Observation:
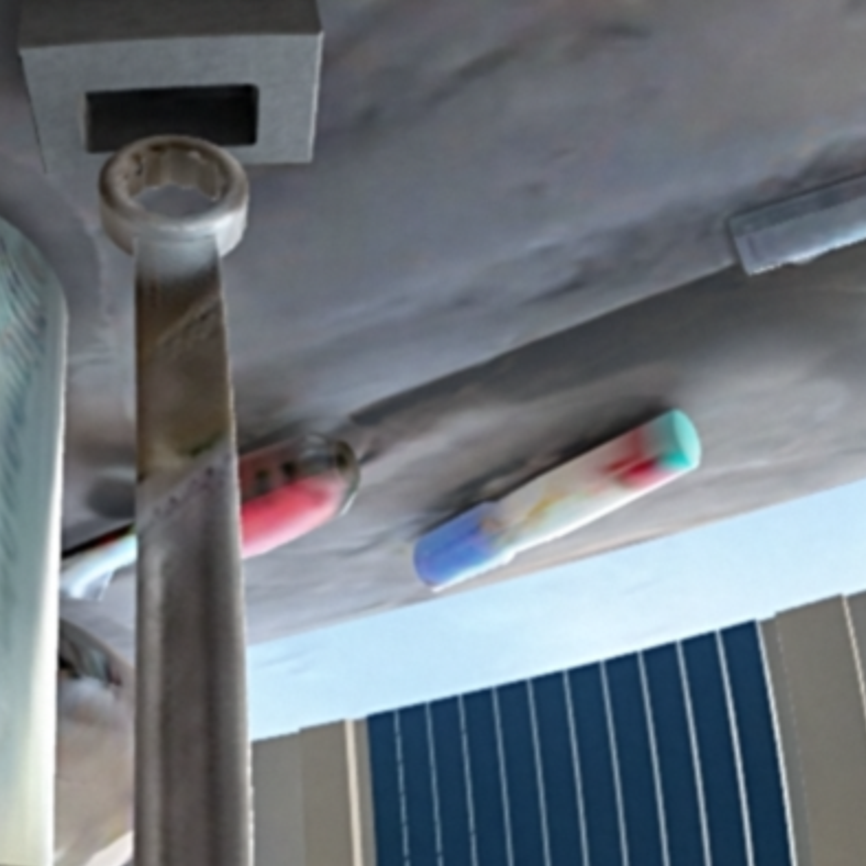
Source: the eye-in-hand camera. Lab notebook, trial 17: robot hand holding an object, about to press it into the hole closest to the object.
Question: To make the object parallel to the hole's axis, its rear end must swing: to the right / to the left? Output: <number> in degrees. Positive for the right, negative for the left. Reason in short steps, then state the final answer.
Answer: Leading end at [169, 152]
50 mm back along its center line: [172, 410]
If it were straight, that would be at [178, 431]
The difference has a component of 5.2 px to the left
At about 7.87 px/mm, that's 5.2 / 7.87 = 0.7 mm
Its rear end leans asin(0.7 / 50) = 1° that way, so its leading end points to the right
So: +1

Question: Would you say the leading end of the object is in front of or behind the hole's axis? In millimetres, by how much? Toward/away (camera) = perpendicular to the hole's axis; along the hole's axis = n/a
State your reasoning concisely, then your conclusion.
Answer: Leading end at [169, 152], hole at [168, 118]
Gap along the axis ≈ 1.7 mm
Pushed straight in, it lands at [169, 145]
Its miss has a component of 26.5 px away from the viewer
Scale that way ≈ 4.5 px/mm
Offset = 26.5 / 4.5 = 5.9 mm
So: Behind, 5.9 mm

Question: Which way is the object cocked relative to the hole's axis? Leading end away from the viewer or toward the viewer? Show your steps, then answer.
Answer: Leading end at [169, 152]
50 mm back along its center line: [172, 410]
If it were straight, that would be at [178, 431]
The difference has a component of 19.3 px toward the viewer
At about 3.8 px/mm, that's 19.3 / 3.8 = 5.1 mm
Its rear end leans asin(5.1 / 50) = 6° that way, so its leading end points away from the viewer
So: Away
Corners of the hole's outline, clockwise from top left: [73, 92], [259, 83], [257, 146], [84, 154]
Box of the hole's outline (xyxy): [73, 83, 259, 154]
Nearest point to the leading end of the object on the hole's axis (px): [168, 126]
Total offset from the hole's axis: 5.9 mm
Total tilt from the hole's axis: 6°
